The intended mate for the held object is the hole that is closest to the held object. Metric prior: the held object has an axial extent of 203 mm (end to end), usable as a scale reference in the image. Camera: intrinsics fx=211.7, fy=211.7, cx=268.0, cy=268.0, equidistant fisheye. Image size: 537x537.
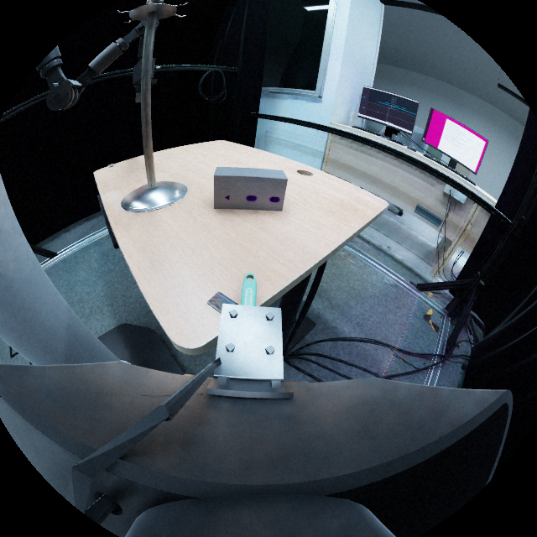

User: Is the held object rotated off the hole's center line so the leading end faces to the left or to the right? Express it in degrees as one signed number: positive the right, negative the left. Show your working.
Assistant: Leading end at (250, 273)
30 mm back along its center line: (248, 298)
If it were straight, that would be at (252, 295)
The difference has a component of 3.9 px to the left
At about 1.04 px/mm, that's 3.9 / 1.04 = 3.8 mm
Its back end leans asin(3.8 / 30) = 7° that way, so its leading end points to the right
Final answer: 7

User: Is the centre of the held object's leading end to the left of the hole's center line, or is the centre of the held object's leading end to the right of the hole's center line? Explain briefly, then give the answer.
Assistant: Leading end at (250, 273), hole at (251, 198)
Gap along the axis ≈ 176.4 mm
Pushed straight in, it lands at (245, 199)
Its miss has a component of 6.0 px to the left
Scale that way ≈ 0.59 px/mm
Offset = 6.0 / 0.59 = 10.2 mm
Final answer: left

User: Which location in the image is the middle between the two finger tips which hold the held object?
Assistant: (243, 386)

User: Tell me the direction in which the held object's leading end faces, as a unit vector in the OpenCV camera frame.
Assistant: [0.01, -0.79, 0.61]

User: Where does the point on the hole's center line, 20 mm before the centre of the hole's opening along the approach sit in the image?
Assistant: (252, 203)

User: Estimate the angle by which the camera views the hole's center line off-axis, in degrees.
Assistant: 25°
